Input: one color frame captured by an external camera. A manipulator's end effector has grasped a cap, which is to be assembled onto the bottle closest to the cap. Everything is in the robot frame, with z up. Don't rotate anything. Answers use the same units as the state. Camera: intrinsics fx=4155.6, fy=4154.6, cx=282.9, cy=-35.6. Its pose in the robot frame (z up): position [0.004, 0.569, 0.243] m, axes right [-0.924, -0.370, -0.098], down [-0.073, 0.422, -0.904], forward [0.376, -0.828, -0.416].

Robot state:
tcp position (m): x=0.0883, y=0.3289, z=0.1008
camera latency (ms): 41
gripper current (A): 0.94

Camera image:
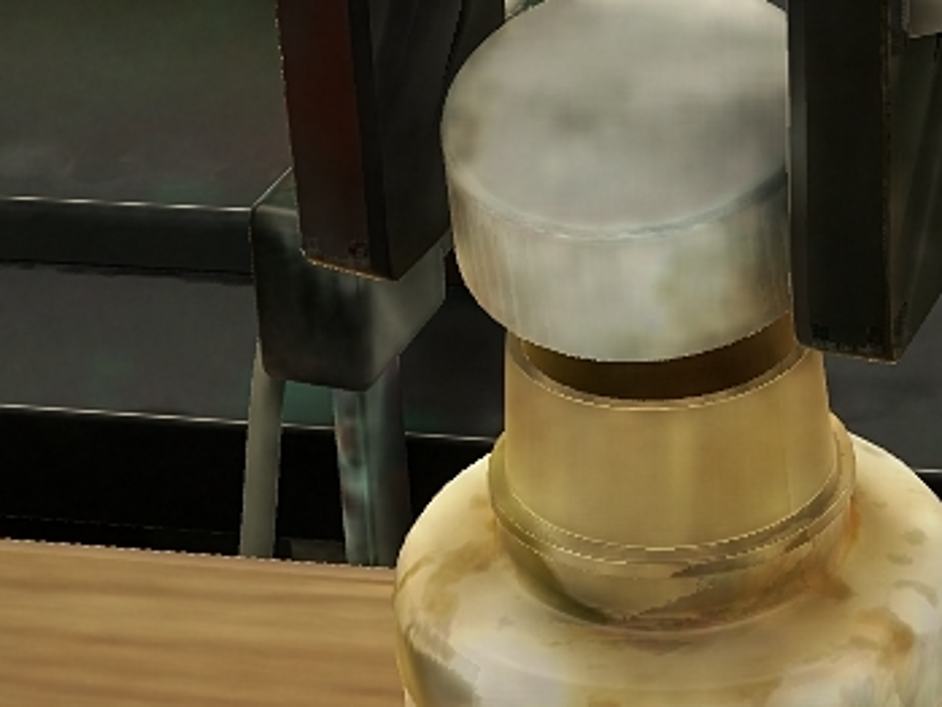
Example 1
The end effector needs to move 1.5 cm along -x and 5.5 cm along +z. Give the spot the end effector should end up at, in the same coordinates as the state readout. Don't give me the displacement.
x=0.0733, y=0.3289, z=0.1558
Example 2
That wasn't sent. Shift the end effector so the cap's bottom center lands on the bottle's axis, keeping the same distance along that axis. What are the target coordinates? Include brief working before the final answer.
Now at x=0.0883, y=0.3289, z=0.1008
Move by x=0.0005, y=-0.0017, z=0.0000
x: 0.0883 + 0.0005 = 0.0888
y: 0.3289 - 0.0017 = 0.3272
z: 0.1008 + 0.0000 = 0.1008
=> x=0.0888, y=0.3272, z=0.1008
